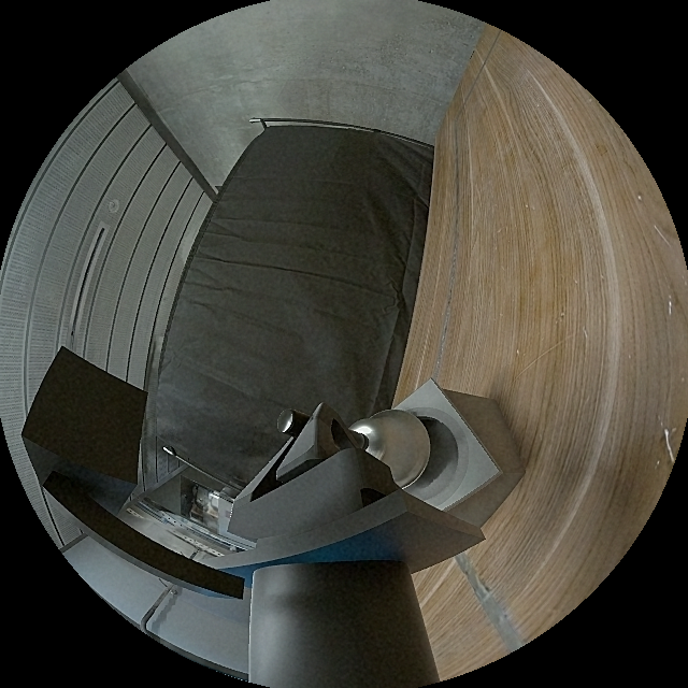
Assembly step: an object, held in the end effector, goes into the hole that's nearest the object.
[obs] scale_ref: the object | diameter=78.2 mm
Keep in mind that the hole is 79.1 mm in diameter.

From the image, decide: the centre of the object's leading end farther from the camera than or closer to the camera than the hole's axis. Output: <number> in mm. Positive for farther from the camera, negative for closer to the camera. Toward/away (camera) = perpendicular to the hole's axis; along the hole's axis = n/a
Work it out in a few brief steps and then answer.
Leading end at (389, 450), hole at (415, 458)
Gap along the axis ≈ 6.4 mm
Pushed straight in, it lands at (392, 451)
Its miss has a component of 23.5 px farther from the camera
Scale that way ≈ 0.96 px/mm
Offset = 23.5 / 0.96 = 24.5 mm
Answer: +24.5
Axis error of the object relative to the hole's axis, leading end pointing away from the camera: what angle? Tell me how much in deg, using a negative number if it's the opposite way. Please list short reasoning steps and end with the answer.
If it were straight, the object would be seen about 31° from end-on
It's seen about 26° from end-on
Its tail end leans 31 - 26 = 5° closer to the camera, so its leading end points farther from the camera
Answer: +5
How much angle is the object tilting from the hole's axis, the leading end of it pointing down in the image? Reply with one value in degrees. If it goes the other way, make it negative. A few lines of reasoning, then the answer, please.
Leading end at (389, 450)
50 mm back along its center line: (361, 443)
If it were straight, that would be at (357, 439)
The difference has a component of 2.6 px down in the image
At about 1.31 px/mm, that's 2.6 / 1.31 = 2.0 mm
Its tail end leans asin(2.0 / 50) = 2° that way, so its leading end points up in the image
Answer: -2
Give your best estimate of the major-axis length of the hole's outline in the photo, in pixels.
88 px
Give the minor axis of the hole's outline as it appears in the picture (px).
79 px
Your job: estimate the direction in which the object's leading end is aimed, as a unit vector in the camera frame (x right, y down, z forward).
[0.57, 0.45, 0.69]
